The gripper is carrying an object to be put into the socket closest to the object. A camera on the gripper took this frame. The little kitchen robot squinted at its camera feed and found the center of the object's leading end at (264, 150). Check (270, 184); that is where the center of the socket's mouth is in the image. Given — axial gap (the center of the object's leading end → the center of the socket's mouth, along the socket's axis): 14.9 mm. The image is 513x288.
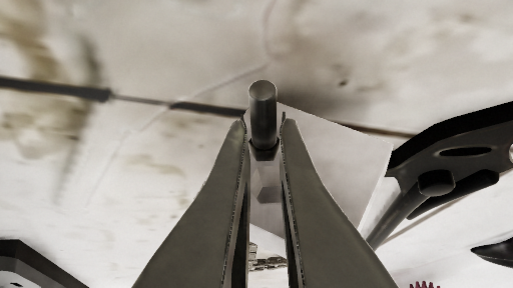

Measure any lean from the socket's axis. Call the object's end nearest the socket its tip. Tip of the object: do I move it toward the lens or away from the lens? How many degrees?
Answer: Away from the lens, 6°
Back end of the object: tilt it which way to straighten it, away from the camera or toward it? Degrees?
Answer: Toward the camera, 6°
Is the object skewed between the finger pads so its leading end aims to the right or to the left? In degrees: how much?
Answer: left, 1°
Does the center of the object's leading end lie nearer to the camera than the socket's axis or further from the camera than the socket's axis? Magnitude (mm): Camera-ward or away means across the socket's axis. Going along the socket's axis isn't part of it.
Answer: further, 6.1 mm
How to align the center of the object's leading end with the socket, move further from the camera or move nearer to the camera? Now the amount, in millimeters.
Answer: nearer, 6.1 mm
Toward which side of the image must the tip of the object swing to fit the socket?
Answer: Right
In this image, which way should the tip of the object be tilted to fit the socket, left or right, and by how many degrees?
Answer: Right, 6 degrees
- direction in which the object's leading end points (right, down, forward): [0.04, 0.59, 0.81]
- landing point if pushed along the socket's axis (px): (268, 169)
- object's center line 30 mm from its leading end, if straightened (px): (253, 102)
